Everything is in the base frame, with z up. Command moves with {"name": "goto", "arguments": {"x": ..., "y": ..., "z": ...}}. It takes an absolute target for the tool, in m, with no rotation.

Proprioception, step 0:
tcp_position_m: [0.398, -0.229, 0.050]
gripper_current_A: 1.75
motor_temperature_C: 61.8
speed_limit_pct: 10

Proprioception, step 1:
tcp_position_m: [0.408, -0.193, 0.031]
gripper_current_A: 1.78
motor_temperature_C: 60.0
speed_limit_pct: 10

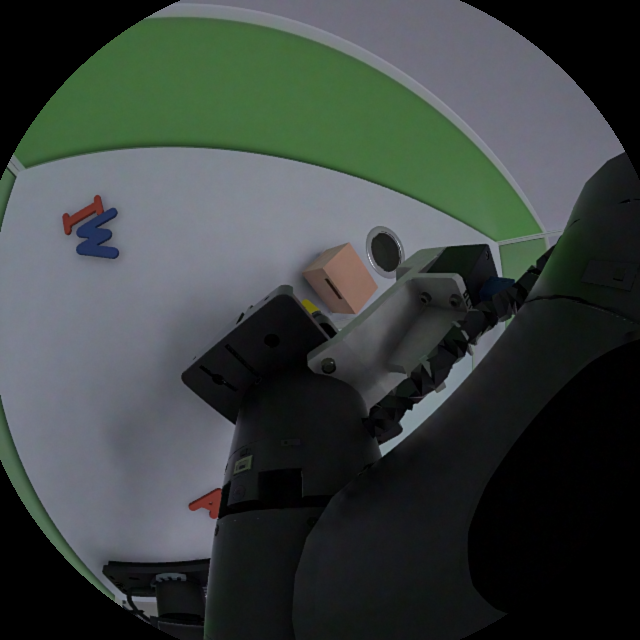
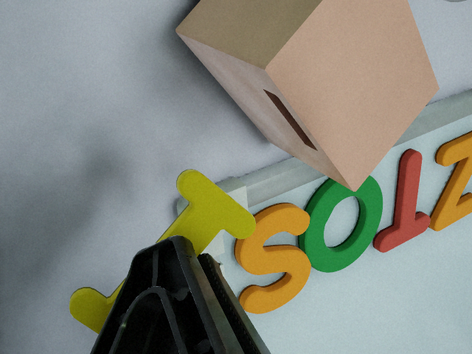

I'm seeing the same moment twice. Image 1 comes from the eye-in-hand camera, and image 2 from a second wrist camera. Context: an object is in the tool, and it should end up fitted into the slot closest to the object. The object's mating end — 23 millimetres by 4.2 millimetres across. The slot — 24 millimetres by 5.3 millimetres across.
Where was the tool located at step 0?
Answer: [0.398, -0.229, 0.050]
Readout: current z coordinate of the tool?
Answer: 0.031 m
